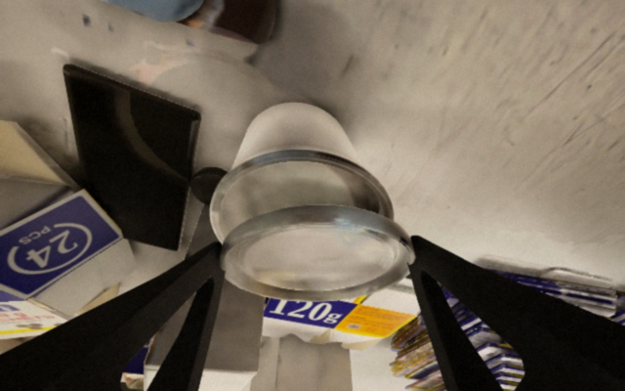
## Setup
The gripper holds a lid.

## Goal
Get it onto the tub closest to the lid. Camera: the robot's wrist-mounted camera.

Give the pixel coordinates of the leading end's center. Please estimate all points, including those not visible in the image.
(316, 257)
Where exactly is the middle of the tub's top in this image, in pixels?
(302, 230)
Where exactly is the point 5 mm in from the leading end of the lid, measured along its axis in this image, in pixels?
(317, 267)
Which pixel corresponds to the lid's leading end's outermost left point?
(224, 257)
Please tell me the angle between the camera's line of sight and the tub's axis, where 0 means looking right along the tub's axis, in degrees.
49
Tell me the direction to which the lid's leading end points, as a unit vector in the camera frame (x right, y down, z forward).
[-0.02, -0.79, 0.62]
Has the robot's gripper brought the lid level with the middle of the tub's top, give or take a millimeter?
No
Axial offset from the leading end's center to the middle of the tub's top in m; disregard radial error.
0.0156 m
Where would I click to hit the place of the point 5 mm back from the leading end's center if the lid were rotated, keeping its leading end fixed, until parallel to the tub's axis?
(316, 266)
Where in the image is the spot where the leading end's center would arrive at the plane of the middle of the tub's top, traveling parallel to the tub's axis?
(316, 231)
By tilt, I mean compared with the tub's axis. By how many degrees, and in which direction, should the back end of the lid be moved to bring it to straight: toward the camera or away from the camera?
10°, toward the camera
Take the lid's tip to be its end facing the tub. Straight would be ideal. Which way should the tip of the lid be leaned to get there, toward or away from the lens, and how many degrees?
Away from the lens, 10°
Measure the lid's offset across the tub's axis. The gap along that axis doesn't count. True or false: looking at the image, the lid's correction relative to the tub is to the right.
False
